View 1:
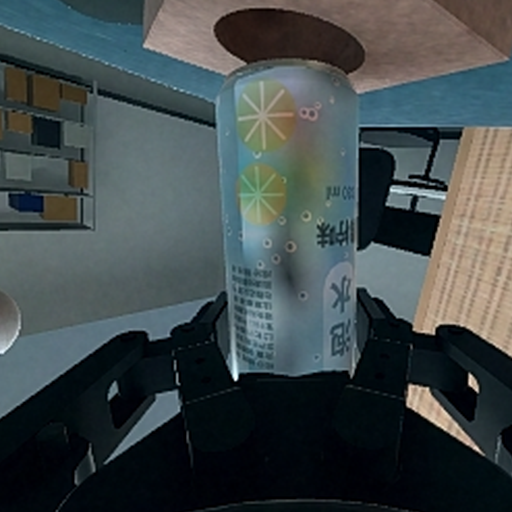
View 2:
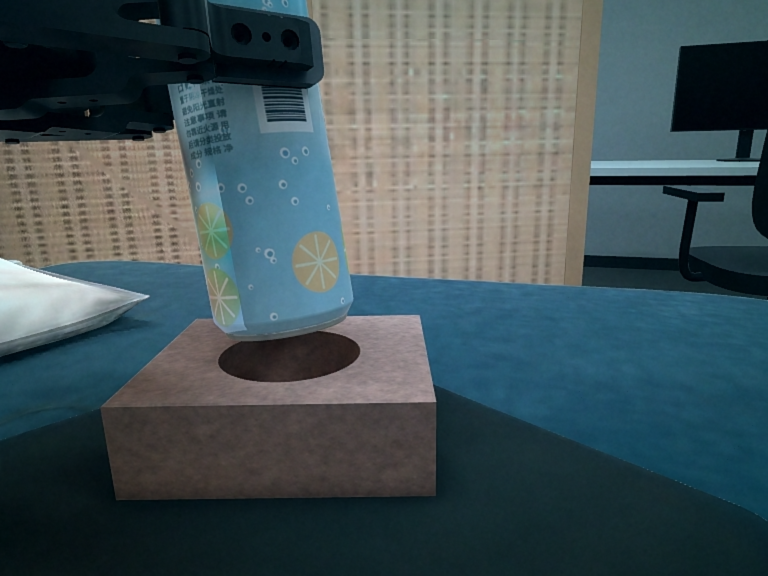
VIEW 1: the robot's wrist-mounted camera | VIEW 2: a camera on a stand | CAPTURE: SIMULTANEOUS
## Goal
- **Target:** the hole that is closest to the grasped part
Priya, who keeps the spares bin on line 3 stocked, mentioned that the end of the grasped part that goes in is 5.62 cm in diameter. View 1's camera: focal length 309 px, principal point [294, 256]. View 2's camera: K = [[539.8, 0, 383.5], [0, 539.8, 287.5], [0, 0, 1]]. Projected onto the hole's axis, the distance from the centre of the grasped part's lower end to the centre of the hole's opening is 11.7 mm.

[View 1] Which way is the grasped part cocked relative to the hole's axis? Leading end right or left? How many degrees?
left, 9°
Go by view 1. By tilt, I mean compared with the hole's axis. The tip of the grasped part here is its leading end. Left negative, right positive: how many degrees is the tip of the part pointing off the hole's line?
-9°
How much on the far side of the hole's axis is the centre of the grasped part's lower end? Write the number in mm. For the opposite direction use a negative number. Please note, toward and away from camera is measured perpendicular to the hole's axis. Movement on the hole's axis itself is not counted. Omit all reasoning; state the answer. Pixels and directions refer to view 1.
0
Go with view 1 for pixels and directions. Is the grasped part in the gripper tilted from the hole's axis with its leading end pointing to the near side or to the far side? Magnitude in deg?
far side, 3°
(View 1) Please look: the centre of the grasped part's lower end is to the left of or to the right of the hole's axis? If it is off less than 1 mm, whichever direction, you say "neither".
neither
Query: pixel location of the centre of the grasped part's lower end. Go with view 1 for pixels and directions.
[287, 84]
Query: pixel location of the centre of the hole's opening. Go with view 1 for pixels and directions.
[290, 51]
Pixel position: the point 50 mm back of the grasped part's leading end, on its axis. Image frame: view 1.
[288, 214]
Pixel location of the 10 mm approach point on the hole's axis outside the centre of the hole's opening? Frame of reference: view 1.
[286, 79]
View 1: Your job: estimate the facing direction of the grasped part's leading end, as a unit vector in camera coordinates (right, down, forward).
[-0.01, -0.98, -0.19]
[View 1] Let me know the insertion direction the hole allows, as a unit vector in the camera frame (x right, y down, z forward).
[0.15, -0.96, -0.22]
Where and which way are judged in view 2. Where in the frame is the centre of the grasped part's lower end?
[288, 326]
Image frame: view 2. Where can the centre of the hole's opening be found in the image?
[290, 353]
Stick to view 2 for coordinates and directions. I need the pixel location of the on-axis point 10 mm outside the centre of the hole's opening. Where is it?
[289, 330]
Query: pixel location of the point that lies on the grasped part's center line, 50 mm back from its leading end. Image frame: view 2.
[267, 202]
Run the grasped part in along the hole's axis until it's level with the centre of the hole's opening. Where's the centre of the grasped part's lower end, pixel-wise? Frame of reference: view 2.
[289, 352]
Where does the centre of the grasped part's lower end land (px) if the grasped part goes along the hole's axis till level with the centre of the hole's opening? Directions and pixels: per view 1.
[291, 51]
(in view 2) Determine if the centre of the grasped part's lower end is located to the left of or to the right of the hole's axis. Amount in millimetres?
0 mm
